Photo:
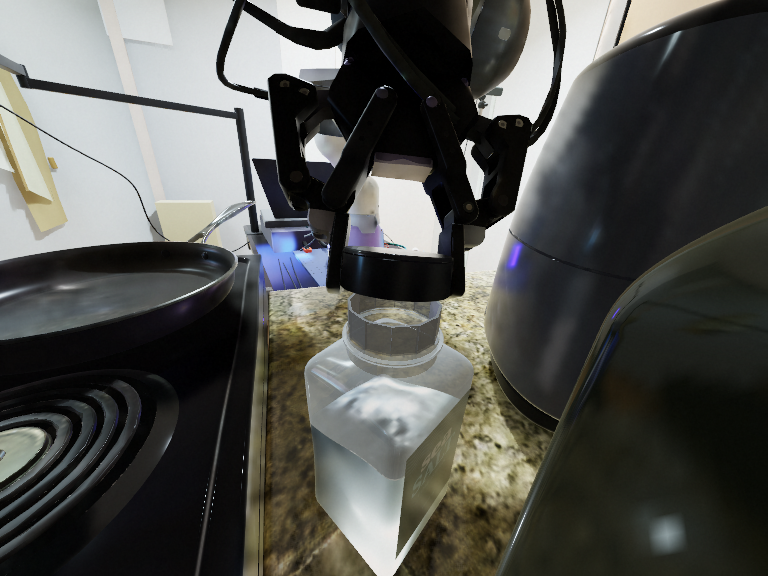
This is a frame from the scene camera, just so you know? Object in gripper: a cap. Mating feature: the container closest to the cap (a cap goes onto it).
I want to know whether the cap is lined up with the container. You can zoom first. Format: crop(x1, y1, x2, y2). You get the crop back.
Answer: crop(290, 220, 470, 400)
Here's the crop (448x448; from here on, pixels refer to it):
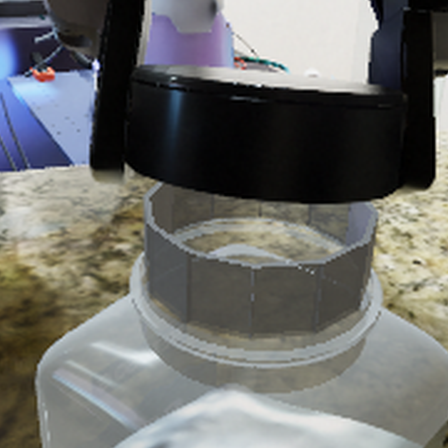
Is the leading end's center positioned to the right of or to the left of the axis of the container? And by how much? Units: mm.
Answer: 0 mm
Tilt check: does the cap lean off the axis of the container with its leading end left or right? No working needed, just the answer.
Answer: Left
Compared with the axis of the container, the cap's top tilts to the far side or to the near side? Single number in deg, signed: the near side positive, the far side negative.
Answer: -14
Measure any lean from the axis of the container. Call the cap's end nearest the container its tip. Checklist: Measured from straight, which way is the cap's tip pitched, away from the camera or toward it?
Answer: The tip is pitched 14° toward the camera.
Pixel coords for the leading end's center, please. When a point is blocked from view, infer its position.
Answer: (260, 171)
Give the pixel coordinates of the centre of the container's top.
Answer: (260, 203)
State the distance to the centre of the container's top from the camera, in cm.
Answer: 14.6 cm
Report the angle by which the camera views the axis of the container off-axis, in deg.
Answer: 63°
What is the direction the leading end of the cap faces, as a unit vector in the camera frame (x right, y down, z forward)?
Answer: [-0.09, 0.98, 0.18]
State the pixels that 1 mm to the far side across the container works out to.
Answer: 2.2
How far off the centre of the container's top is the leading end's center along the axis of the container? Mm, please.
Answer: 8 mm
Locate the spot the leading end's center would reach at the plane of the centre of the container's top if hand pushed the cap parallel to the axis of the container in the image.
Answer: (258, 204)
